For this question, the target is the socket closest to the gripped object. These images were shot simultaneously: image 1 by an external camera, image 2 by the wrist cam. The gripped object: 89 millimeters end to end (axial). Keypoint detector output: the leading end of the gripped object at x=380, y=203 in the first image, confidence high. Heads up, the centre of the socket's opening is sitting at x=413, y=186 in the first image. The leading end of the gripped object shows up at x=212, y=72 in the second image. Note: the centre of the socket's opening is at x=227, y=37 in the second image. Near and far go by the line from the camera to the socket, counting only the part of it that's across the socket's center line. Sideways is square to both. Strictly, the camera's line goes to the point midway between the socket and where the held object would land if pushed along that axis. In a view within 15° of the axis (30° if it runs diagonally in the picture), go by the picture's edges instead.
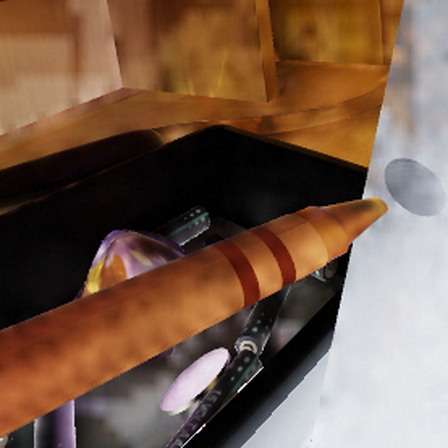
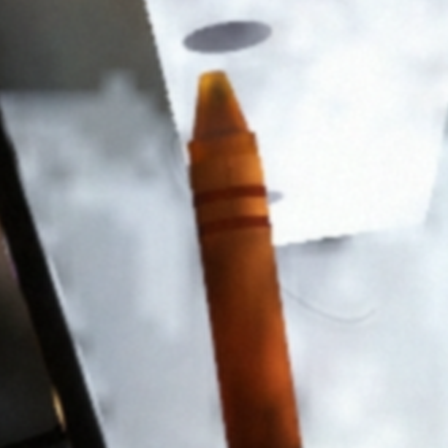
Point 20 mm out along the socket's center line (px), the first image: x=315, y=198
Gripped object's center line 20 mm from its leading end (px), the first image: x=269, y=255
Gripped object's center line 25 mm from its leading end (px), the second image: x=233, y=225
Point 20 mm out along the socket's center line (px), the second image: x=244, y=149
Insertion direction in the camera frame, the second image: [-0.13, -0.94, 0.30]
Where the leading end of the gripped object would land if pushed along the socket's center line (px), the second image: x=209, y=54
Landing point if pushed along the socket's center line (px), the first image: x=395, y=201

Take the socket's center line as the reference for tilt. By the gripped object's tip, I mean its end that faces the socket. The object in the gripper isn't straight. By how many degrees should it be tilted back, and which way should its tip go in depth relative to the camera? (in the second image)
14°, tip away from the camera

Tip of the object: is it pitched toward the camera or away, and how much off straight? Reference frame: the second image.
Toward, 14°

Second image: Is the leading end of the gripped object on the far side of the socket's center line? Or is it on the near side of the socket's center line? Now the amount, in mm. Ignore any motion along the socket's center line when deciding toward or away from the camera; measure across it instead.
3.8 mm to the far side

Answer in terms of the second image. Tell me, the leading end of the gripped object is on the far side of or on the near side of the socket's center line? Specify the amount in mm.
3.8 mm to the far side
